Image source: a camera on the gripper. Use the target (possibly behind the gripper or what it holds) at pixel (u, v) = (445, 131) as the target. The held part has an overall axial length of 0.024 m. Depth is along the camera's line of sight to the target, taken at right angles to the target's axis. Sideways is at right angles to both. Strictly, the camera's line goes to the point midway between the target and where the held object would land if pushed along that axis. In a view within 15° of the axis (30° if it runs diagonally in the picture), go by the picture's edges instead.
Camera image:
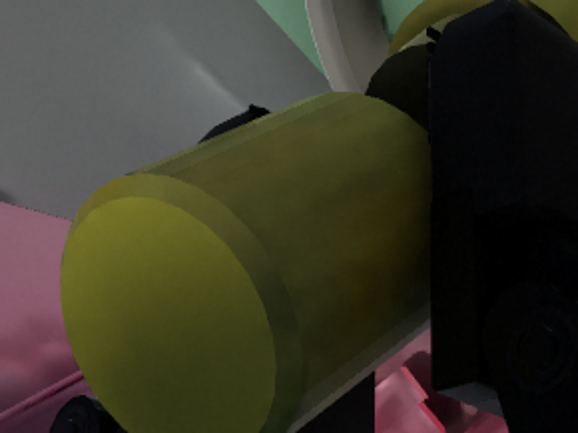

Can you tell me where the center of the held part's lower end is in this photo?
[357, 216]
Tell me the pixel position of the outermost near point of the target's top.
[505, 73]
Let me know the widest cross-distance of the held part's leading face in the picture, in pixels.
259
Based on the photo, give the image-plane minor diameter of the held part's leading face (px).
203
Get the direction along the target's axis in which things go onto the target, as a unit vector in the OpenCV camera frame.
[0.46, -0.32, 0.83]
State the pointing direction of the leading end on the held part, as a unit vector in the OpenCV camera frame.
[0.55, -0.22, 0.81]
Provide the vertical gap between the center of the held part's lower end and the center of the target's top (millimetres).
13.3
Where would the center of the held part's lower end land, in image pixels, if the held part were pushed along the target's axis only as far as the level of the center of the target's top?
[422, 154]
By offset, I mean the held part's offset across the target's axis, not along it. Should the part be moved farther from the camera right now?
No
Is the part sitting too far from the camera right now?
Yes
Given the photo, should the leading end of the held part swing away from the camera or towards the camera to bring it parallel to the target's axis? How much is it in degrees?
0.1° away
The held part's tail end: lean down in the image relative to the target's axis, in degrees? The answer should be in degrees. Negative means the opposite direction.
-8.2
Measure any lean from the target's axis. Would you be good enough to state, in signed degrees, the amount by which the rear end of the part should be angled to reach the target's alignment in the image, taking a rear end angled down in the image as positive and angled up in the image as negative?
+8.2°
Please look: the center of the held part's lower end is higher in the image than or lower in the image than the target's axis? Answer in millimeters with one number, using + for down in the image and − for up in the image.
0.1
